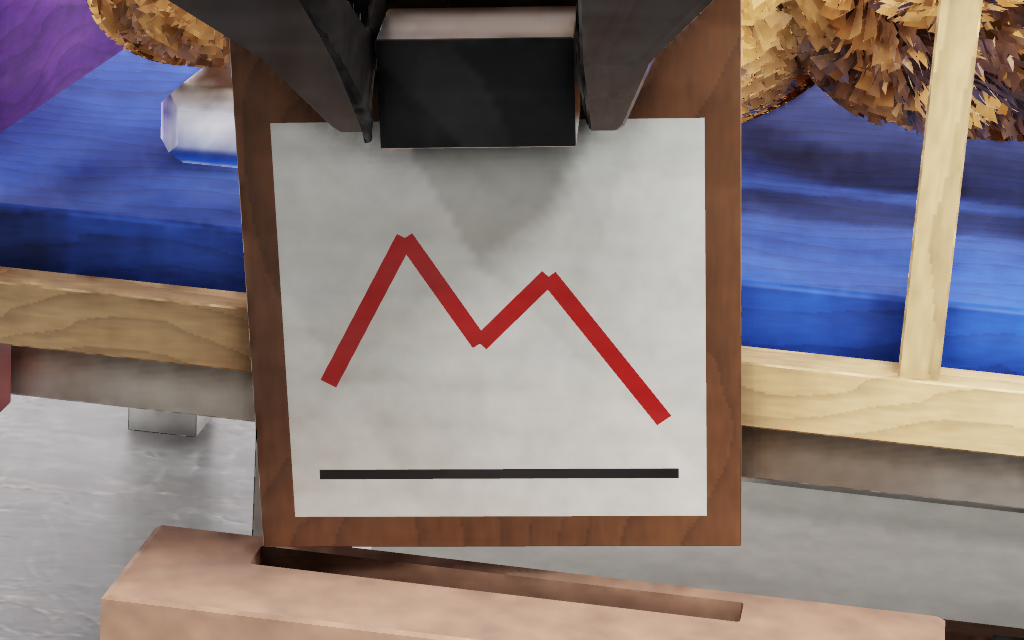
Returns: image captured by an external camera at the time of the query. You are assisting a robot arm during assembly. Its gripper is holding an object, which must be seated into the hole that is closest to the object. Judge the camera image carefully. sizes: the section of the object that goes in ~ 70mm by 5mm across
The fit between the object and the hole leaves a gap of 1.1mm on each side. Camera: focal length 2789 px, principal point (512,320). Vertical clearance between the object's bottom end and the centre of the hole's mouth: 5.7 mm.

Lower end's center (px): (502,540)
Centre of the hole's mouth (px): (495,583)
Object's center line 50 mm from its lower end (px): (491,217)
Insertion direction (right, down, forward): [-0.06, 0.95, 0.30]
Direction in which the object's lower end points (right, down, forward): [0.03, 0.93, 0.36]
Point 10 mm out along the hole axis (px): (500,519)
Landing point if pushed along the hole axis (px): (499,576)

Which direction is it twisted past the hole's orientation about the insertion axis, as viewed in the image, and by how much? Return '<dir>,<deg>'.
counterclockwise,6

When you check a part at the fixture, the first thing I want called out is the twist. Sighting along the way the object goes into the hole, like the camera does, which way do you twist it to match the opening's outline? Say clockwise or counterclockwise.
clockwise

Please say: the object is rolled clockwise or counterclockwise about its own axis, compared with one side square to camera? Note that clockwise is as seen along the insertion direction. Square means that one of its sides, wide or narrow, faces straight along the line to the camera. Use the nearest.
Clockwise

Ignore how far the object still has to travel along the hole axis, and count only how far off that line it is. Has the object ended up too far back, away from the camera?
Yes

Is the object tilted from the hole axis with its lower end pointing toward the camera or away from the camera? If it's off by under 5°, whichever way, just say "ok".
ok

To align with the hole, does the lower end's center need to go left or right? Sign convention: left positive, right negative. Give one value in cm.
+0.05
